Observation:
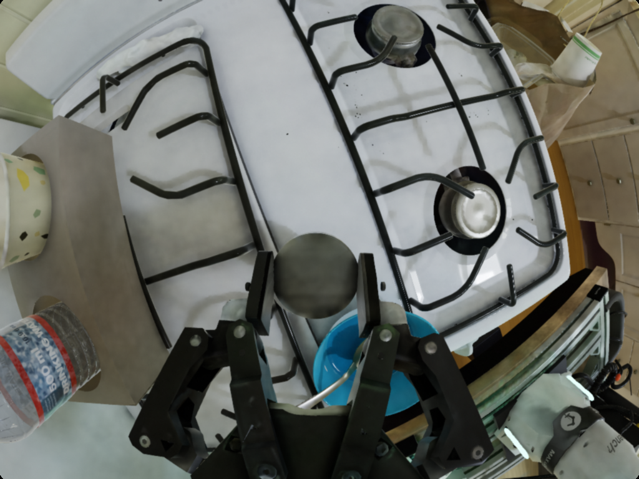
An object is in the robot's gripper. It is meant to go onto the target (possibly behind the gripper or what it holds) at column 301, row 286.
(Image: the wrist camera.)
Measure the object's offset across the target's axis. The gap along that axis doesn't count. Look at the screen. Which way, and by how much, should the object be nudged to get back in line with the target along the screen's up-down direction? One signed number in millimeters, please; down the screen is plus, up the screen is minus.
+12.1 mm

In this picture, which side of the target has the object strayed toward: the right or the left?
It has strayed toward the right.
